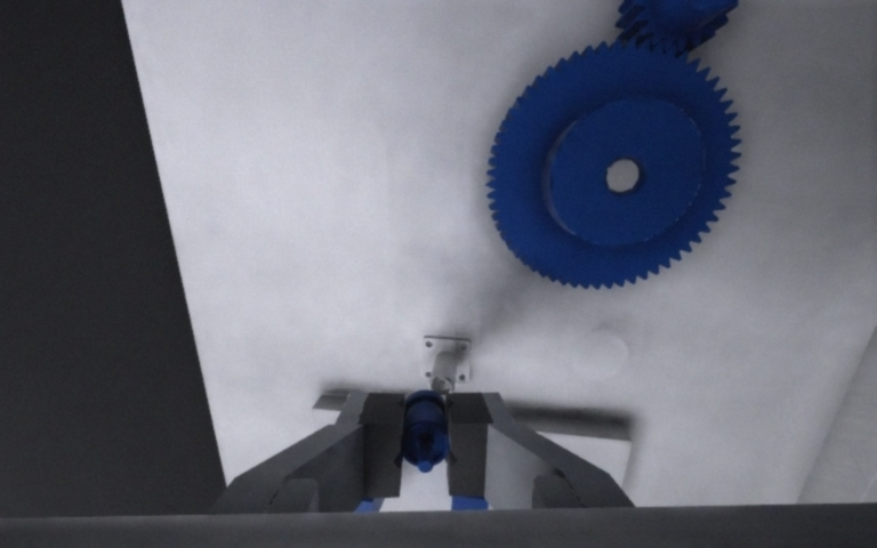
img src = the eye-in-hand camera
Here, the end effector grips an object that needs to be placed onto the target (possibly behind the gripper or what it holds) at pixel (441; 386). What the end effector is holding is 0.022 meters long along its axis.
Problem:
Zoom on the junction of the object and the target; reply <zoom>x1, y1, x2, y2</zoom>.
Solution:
<zoom>350, 340, 510, 500</zoom>
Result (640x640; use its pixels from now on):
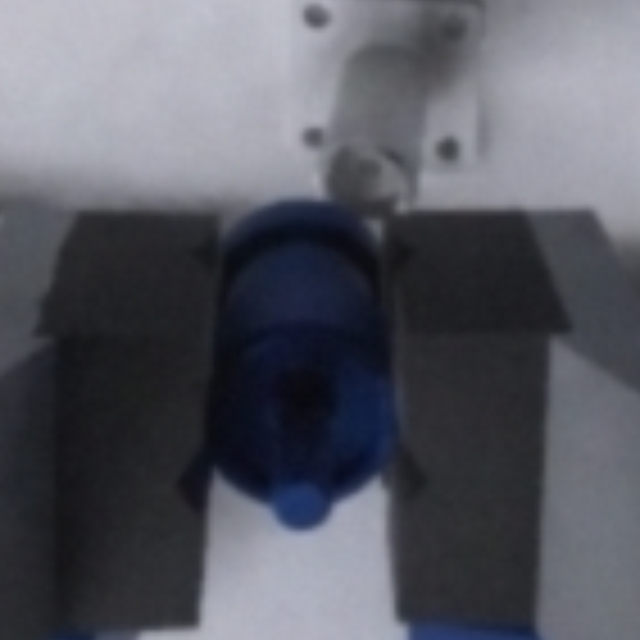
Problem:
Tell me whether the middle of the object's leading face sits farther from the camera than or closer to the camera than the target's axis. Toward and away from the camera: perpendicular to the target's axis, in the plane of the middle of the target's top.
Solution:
farther
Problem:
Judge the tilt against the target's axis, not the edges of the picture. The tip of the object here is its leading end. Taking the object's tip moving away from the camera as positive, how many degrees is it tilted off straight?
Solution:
10°
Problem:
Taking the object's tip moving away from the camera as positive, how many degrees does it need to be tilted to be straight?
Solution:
-10°
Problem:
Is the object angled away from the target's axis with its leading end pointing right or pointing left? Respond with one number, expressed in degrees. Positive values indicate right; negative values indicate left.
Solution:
-8
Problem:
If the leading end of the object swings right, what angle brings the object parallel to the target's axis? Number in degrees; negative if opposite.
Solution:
8
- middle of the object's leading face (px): (299, 283)
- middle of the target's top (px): (366, 185)
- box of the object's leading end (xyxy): [205, 194, 392, 370]
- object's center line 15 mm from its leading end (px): (301, 425)
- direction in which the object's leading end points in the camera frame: [-0.05, -0.13, 0.99]
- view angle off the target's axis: 36 degrees
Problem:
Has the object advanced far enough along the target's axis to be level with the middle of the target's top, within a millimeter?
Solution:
no
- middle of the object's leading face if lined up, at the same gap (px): (353, 258)
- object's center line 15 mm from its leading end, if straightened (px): (260, 454)
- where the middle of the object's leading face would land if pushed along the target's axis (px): (316, 209)
